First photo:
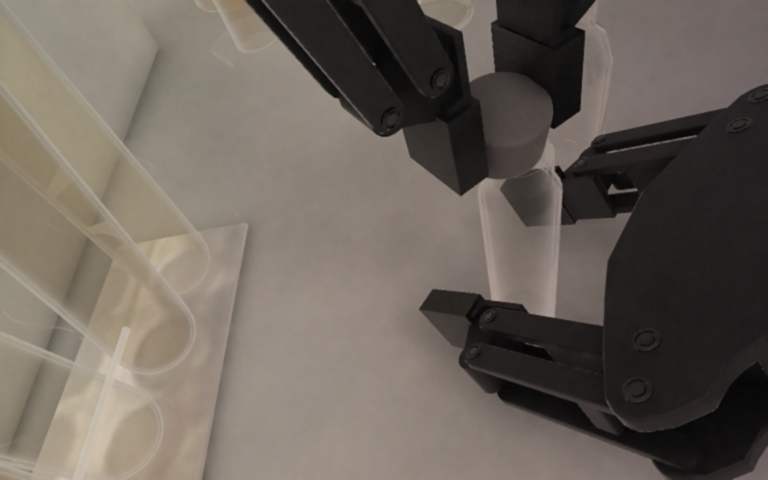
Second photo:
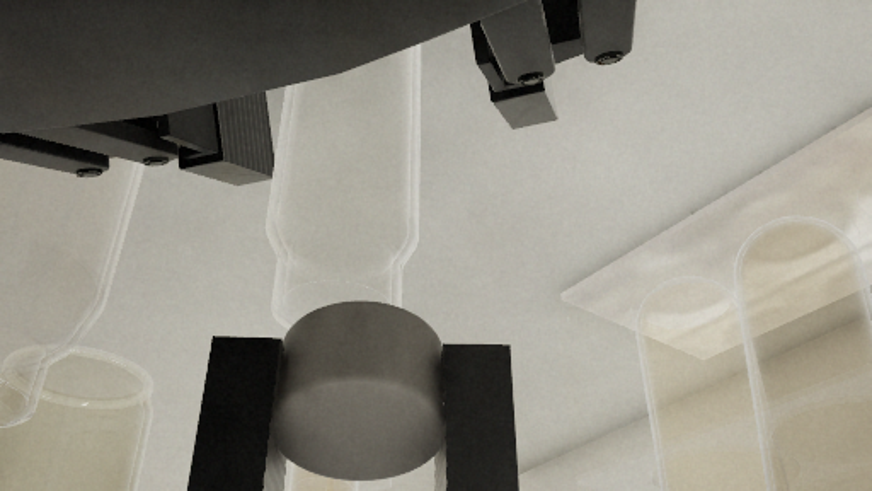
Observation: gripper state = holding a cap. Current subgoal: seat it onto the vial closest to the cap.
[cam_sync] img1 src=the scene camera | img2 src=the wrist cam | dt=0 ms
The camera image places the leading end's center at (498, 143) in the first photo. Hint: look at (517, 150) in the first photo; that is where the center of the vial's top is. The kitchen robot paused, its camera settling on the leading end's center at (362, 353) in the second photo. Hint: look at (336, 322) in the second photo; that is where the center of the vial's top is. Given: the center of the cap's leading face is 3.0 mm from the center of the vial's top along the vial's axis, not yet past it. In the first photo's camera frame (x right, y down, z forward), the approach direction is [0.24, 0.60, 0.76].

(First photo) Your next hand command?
Swing the cap's back end 8° left and 9° farther from the camera, pivoting on its leading end. Move the cap 4.1 mm right. Then guide it straight on.
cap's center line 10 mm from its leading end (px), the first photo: (502, 113)
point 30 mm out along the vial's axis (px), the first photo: (511, 30)
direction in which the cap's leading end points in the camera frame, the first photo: [0.11, 0.47, 0.88]
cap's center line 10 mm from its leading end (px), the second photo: (358, 420)
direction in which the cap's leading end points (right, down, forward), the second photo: [-0.01, -0.68, 0.74]
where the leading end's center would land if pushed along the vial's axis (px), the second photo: (363, 332)
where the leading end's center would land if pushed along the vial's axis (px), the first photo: (499, 153)
